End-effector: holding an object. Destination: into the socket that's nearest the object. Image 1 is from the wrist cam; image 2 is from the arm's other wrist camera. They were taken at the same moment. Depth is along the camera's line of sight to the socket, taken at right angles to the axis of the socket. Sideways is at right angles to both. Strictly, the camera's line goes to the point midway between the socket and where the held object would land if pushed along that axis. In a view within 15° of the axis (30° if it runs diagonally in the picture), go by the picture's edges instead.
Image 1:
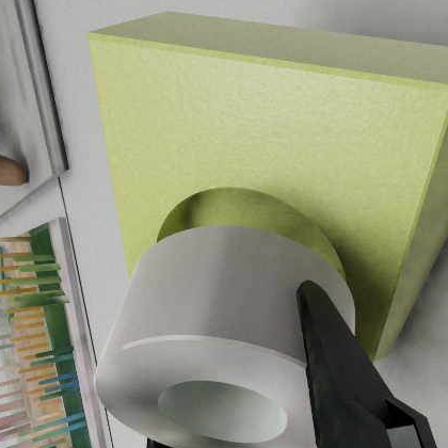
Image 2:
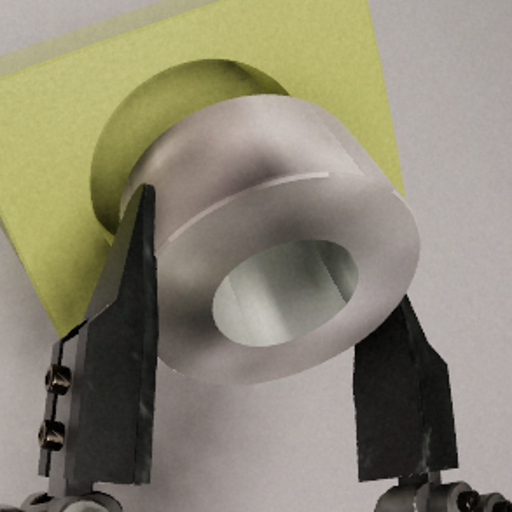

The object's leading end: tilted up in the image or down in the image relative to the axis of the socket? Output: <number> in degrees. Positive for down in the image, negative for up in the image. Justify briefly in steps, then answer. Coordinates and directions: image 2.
Leading end at (245, 204)
30 mm back along its center line: (283, 288)
If it were straight, that would be at (306, 252)
The difference has a component of 34.8 px down in the image
At about 4.15 px/mm, that's 34.8 / 4.15 = 8.4 mm
Its rear end leans asin(8.4 / 30) = 16° that way, so its leading end points up in the image
So: -16
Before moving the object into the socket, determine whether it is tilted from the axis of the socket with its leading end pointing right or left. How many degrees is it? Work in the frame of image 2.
right, 8 degrees
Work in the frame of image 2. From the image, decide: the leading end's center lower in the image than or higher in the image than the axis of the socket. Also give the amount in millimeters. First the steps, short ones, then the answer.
Leading end at (245, 204), socket at (207, 176)
Gap along the axis ≈ 15.4 mm
Pushed straight in, it lands at (222, 186)
Its miss has a component of 11.4 px down in the image
Scale that way ≈ 3.46 px/mm
Offset = 11.4 / 3.46 = 3.3 mm
So: lower, 3.3 mm
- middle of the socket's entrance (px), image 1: (246, 288)
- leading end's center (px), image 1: (241, 312)
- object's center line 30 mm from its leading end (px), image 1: (224, 405)
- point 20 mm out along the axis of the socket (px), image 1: (221, 326)
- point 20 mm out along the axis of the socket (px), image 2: (238, 201)
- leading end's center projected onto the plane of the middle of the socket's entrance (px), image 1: (260, 283)
